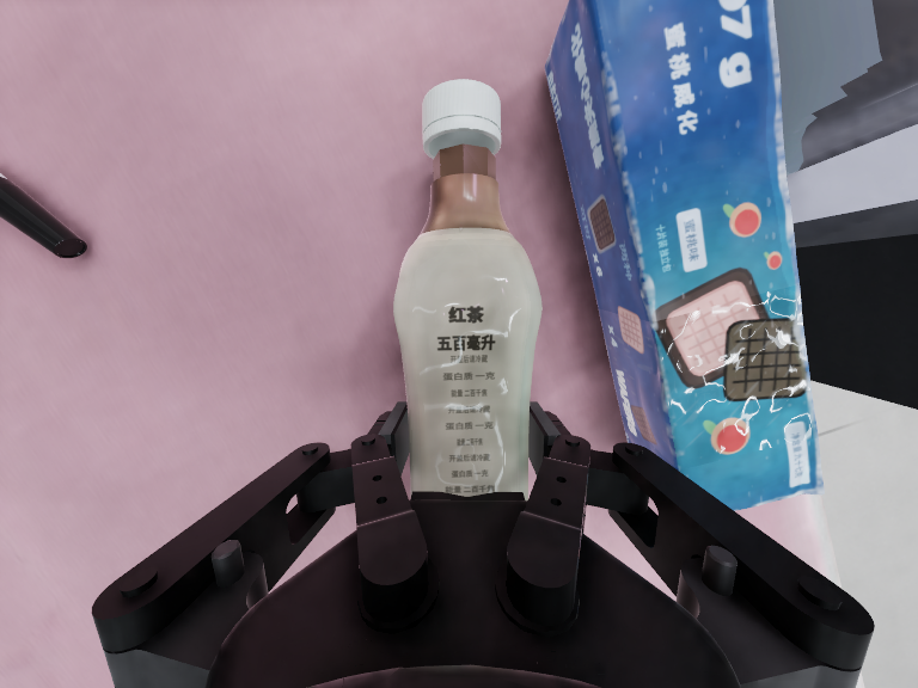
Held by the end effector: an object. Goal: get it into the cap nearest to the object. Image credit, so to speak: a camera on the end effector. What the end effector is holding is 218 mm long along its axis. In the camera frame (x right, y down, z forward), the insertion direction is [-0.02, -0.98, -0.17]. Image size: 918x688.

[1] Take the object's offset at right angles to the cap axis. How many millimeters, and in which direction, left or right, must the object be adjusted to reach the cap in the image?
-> 0.9 mm, left
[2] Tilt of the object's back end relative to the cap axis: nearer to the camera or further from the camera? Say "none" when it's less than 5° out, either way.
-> none
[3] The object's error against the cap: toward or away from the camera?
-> Away
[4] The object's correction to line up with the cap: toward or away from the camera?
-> Toward
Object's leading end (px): (464, 159)
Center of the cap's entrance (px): (461, 148)
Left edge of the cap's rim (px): (428, 149)
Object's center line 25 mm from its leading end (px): (464, 223)
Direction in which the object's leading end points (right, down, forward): [-0.01, -0.99, -0.16]
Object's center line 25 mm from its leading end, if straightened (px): (465, 223)
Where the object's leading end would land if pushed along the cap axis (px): (464, 151)
